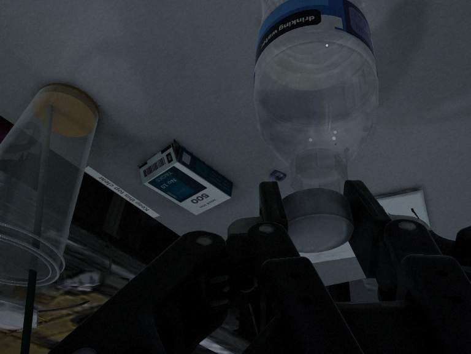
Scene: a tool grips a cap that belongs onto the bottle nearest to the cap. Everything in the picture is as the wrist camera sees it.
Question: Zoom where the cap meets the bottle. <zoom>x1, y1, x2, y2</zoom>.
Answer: <zoom>240, 100, 400, 260</zoom>
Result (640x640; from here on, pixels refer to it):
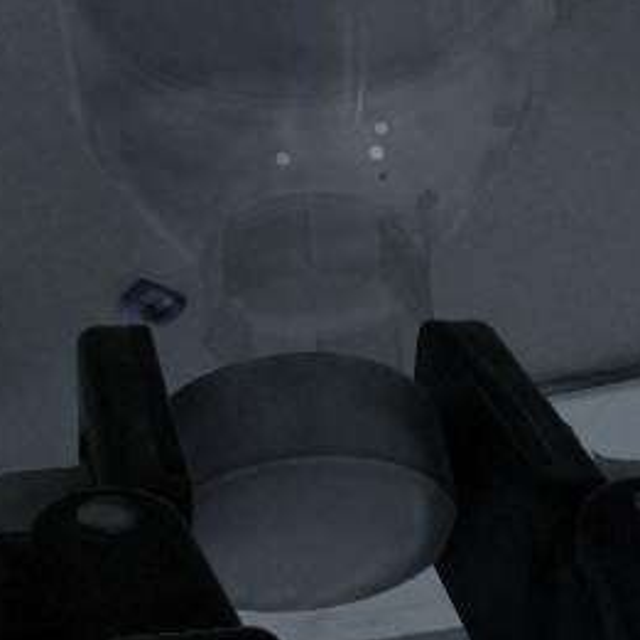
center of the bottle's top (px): (315, 333)
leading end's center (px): (285, 436)
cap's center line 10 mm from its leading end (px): (299, 524)
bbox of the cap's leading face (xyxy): [136, 346, 438, 514]
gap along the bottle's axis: 16 mm
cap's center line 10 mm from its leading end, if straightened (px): (288, 524)
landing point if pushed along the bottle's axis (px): (282, 310)
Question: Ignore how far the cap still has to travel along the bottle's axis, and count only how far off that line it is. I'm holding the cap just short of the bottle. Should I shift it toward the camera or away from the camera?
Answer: I should shift it away from the camera.
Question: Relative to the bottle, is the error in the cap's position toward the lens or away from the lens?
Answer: Toward the lens
